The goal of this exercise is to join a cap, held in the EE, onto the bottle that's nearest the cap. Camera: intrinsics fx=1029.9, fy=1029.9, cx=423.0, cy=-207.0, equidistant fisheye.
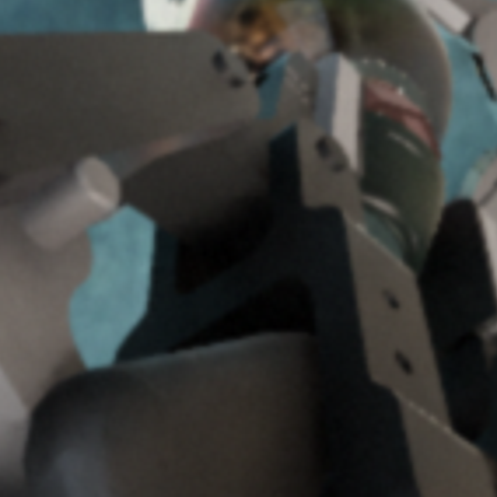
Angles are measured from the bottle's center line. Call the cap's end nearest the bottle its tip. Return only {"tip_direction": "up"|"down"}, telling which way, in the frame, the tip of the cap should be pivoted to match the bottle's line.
{"tip_direction": "down"}
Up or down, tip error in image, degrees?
Up 20°
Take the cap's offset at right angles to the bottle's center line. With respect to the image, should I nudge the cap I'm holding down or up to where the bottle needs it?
down
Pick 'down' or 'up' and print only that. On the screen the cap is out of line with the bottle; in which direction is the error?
up
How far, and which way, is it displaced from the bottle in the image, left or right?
8.2 mm left
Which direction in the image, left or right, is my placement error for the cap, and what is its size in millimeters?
Left, 8.2 mm
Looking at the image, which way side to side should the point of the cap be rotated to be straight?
Left
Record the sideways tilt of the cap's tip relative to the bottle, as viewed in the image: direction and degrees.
Right, 31°
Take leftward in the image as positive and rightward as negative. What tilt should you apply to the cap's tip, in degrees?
31°
